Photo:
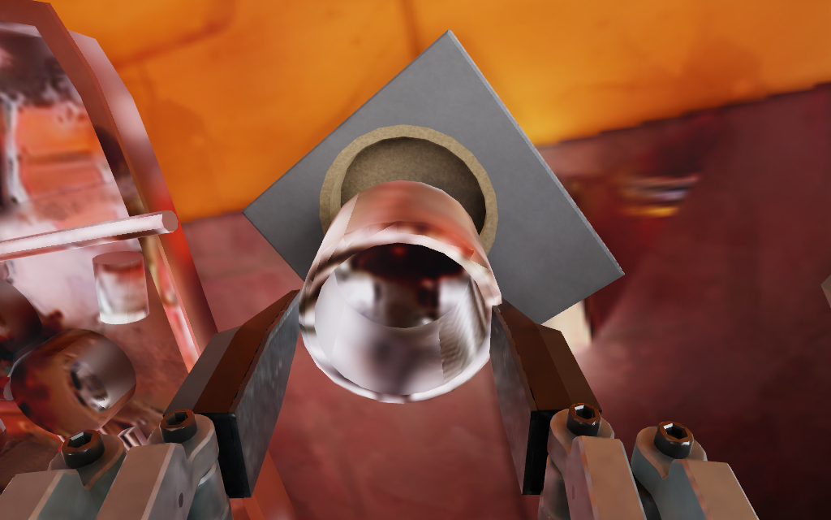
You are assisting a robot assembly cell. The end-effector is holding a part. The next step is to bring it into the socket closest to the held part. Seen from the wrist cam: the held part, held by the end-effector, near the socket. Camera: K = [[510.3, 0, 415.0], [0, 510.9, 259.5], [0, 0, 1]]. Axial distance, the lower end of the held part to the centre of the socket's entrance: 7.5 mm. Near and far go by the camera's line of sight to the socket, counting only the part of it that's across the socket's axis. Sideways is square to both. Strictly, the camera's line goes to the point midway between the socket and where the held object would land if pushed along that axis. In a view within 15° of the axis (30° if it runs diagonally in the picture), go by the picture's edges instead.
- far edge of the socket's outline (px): [377, 282]
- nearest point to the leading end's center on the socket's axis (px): [403, 223]
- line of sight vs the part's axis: 21.7°
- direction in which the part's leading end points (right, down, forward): [-0.02, -0.38, 0.93]
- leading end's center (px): [403, 257]
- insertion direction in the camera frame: [0.13, -0.37, 0.92]
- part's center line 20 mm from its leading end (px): [402, 281]
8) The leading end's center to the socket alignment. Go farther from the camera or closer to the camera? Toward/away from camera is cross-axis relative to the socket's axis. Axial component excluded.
closer
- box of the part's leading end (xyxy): [324, 180, 481, 326]
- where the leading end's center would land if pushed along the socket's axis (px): [406, 249]
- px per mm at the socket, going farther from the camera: 2.8
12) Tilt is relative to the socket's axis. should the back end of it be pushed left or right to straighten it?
left
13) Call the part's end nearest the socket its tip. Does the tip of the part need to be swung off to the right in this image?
Yes.
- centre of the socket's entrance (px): [406, 217]
